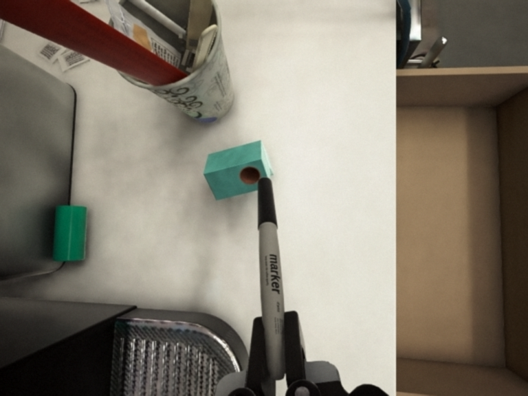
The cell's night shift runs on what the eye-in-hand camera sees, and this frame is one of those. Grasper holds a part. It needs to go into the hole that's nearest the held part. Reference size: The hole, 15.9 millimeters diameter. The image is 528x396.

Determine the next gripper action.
Move the part 12 mm left and 6 mm to the far side. Then slide it straight in.
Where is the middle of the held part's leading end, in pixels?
x=264, y=181
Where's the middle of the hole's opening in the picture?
x=250, y=175
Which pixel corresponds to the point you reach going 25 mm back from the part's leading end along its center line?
x=266, y=201
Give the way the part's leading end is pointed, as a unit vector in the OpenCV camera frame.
[-0.04, -0.62, 0.79]
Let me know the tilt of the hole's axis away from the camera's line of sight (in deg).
33
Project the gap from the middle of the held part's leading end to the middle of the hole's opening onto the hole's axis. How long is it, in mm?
17 mm
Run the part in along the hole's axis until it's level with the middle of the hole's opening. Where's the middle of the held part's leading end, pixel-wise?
x=264, y=169
